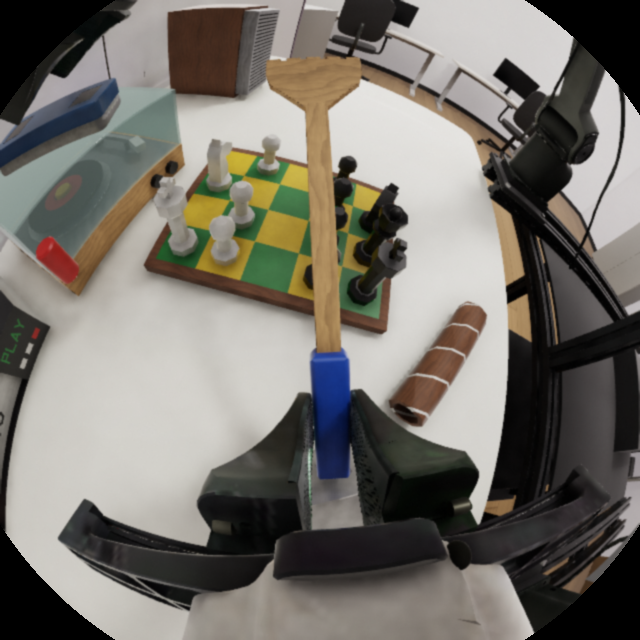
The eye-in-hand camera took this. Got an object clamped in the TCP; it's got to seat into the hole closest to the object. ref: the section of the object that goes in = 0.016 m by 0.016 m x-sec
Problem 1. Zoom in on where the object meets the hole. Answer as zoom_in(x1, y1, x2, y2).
zoom_in(230, 380, 400, 550)
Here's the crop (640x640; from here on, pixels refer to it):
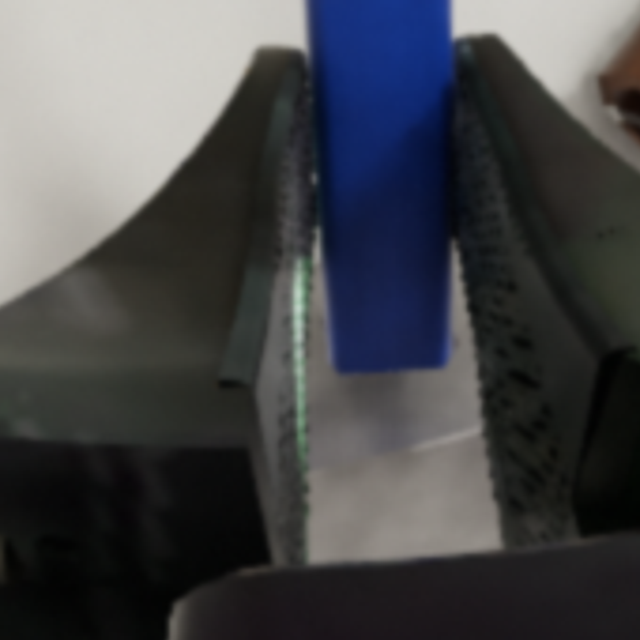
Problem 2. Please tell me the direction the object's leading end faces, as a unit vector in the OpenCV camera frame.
[0.05, 0.99, 0.16]
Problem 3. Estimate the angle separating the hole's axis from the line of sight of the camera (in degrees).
47 degrees
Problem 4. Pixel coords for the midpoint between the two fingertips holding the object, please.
[377, 97]
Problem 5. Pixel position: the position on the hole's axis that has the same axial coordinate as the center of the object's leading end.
[388, 307]
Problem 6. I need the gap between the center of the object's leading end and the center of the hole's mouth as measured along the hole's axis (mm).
5.1 mm
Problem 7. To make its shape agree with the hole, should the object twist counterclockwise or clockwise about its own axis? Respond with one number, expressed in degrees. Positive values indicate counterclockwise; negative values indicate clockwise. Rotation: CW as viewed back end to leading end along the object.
+16
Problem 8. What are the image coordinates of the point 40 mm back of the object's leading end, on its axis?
[379, 94]
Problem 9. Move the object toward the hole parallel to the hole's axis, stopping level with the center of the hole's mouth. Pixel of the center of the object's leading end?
[388, 370]
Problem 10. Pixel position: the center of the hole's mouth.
[388, 332]
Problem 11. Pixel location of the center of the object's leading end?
[388, 345]
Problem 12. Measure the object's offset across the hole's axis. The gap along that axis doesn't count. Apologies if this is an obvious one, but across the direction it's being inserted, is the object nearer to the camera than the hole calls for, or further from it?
nearer
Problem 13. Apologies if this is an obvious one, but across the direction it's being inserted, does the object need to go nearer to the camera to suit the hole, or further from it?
further
